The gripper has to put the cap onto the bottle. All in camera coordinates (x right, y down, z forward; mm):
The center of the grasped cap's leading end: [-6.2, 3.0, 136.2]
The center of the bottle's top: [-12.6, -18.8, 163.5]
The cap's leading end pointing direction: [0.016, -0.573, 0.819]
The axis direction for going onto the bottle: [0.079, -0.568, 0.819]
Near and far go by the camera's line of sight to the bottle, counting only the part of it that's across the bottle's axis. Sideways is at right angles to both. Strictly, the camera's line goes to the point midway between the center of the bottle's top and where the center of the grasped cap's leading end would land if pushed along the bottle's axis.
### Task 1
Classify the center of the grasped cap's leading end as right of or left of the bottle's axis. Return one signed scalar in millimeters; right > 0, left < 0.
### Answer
9.5

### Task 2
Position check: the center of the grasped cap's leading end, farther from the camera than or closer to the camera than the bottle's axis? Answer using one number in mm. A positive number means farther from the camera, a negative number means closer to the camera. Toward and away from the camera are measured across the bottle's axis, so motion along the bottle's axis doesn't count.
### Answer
0.1

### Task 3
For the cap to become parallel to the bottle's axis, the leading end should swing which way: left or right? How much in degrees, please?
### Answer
right, 4°
